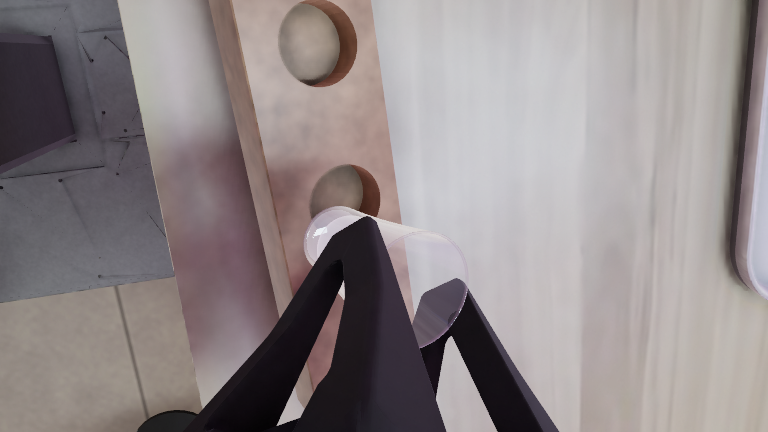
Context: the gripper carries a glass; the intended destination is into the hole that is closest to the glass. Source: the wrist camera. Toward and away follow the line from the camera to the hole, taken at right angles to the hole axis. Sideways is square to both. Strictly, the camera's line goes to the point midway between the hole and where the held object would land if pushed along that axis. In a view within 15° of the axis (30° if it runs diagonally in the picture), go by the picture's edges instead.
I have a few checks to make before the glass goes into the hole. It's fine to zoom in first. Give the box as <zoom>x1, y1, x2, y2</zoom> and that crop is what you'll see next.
<zoom>190, 140, 420, 370</zoom>
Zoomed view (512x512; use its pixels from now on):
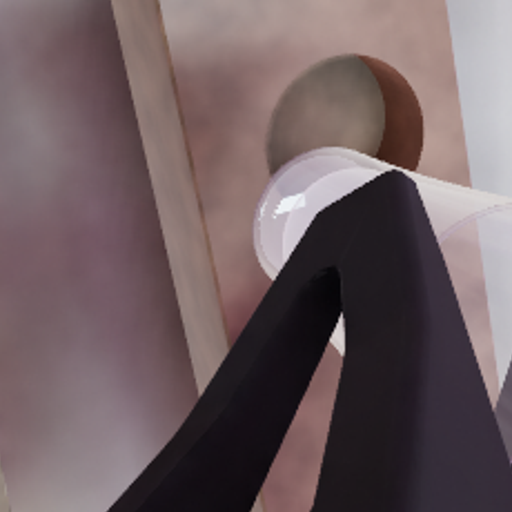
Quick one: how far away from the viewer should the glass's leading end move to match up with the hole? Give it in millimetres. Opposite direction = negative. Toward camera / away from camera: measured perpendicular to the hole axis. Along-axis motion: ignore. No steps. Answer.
3
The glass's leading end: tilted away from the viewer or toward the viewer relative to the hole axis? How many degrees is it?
1 deg toward
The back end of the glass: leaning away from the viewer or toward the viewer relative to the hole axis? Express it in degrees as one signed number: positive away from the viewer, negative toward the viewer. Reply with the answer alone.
1
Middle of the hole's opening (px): (347,140)
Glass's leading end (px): (321,220)
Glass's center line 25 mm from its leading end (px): (394,268)
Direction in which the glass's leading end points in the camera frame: [-0.48, -0.23, 0.85]
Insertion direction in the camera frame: [-0.47, -0.22, 0.85]
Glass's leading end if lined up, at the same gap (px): (376,153)
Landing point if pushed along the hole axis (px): (295,203)
